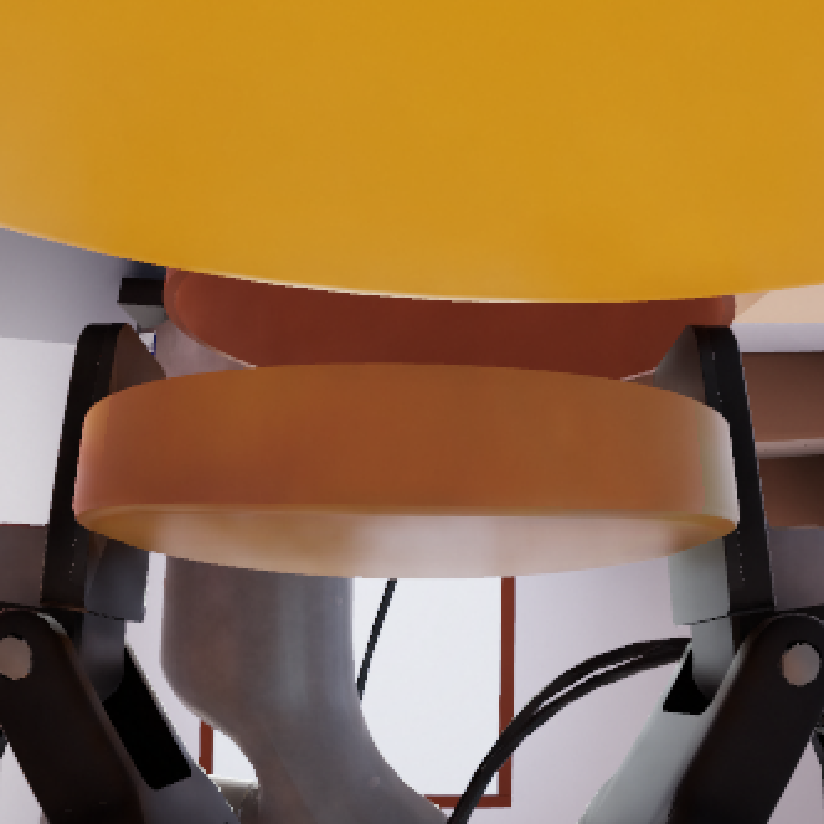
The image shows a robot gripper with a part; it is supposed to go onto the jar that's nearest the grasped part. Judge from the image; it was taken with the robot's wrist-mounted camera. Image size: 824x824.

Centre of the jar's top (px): [448, 338]
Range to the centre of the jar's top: 10.2 cm
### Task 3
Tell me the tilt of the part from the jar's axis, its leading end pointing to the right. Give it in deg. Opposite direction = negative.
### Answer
-1
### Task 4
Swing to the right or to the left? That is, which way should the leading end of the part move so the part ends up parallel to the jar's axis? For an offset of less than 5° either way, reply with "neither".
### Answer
neither
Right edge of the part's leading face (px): [709, 458]
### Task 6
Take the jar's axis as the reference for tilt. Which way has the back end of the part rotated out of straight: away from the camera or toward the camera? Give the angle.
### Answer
Toward the camera, 5°
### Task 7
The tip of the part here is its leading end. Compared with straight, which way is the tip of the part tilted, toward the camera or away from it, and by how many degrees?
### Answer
Away from the camera, 5°
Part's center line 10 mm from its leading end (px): [406, 546]
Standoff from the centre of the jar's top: 1.73 cm
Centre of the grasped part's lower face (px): [406, 468]
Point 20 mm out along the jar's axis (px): [445, 490]
